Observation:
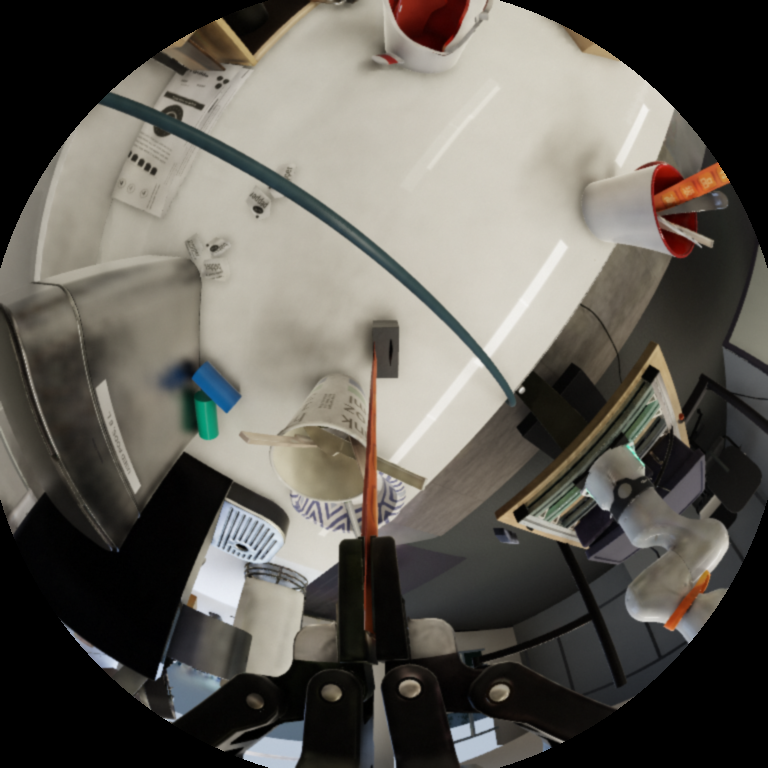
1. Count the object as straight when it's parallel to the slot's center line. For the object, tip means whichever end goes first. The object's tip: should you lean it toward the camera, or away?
toward
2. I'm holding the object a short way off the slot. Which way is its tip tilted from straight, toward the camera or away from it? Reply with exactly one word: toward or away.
away
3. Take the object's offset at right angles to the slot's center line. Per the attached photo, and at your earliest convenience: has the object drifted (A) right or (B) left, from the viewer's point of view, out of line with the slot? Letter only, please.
B
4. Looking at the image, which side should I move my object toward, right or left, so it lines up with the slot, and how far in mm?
Right, 15.3 mm
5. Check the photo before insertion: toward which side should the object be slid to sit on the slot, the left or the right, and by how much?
The right, 15.3 mm
